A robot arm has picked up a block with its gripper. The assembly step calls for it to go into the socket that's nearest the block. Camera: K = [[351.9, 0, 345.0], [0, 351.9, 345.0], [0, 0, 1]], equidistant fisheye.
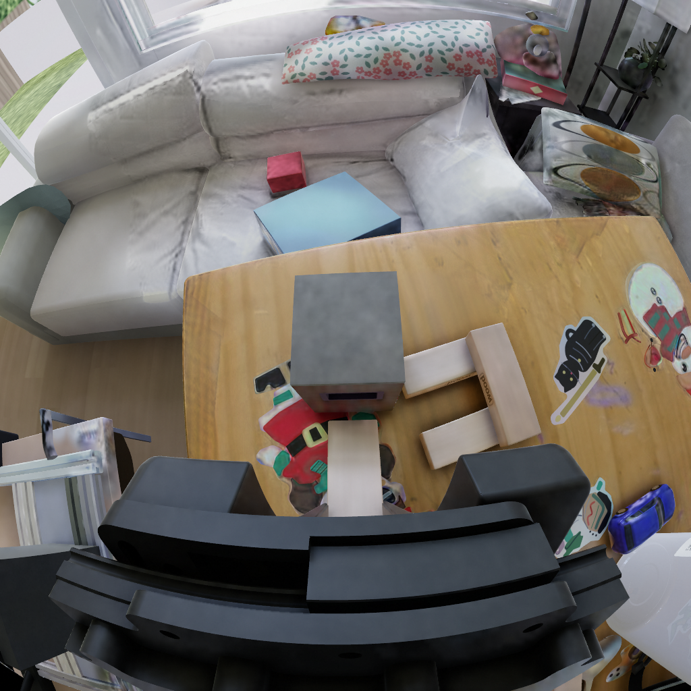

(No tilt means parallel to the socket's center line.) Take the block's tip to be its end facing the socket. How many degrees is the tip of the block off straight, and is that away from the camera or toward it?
23°, away from the camera

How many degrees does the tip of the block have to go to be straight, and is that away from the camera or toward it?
23°, toward the camera
